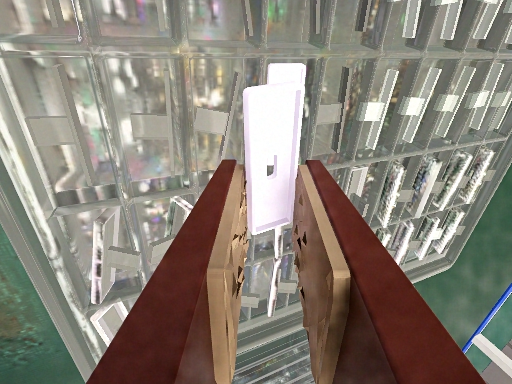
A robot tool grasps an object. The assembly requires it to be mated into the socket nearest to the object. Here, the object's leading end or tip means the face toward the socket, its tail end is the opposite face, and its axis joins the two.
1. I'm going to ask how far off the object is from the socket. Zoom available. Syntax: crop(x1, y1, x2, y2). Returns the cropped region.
crop(120, 0, 420, 300)
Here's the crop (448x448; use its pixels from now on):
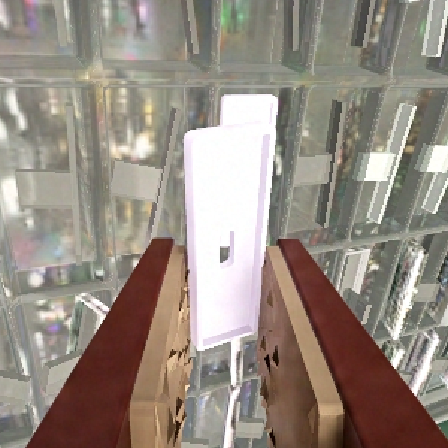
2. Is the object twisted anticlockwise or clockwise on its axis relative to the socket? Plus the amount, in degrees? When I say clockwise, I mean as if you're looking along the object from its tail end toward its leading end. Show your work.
Across its leading end, its midline runs from [186, 254] to [255, 236]
Matched to the socket, that would run from [186, 251] to [255, 239]
So it's rolled about 5° anticlockwise
=> 5° anticlockwise
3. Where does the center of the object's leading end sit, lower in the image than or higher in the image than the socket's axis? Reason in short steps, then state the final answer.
Leading end at [222, 245], socket at [160, 189]
Gap along the axis ≈ 32.5 mm
Pushed straight in, it lands at [156, 182]
Its miss has a component of 7.1 px toward the top of the picture
Scale that way ≈ 4.52 px/mm
Offset = 7.1 / 4.52 = 1.6 mm
=> Higher
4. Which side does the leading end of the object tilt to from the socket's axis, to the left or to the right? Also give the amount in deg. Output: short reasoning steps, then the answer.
Leading end at [222, 245]
10 mm back along its center line: [255, 279]
If it were straight, that would be at [254, 275]
The difference has a component of 1.7 px to the right
At about 6.62 px/mm, that's 1.7 / 6.62 = 0.3 mm
Its tail end leans asin(0.3 / 10) = 2° that way, so its leading end points to the left
=> 2° left
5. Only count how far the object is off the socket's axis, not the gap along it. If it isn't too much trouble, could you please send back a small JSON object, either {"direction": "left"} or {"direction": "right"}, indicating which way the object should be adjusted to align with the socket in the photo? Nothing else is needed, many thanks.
{"direction": "right"}
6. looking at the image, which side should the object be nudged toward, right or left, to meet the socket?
right
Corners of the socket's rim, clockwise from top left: [104, 84], [210, 85], [201, 265], [117, 279]
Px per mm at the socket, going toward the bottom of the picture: 4.5
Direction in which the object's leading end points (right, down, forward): [-0.42, -0.54, 0.73]
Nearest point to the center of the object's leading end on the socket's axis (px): [226, 253]
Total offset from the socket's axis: 1.7 mm
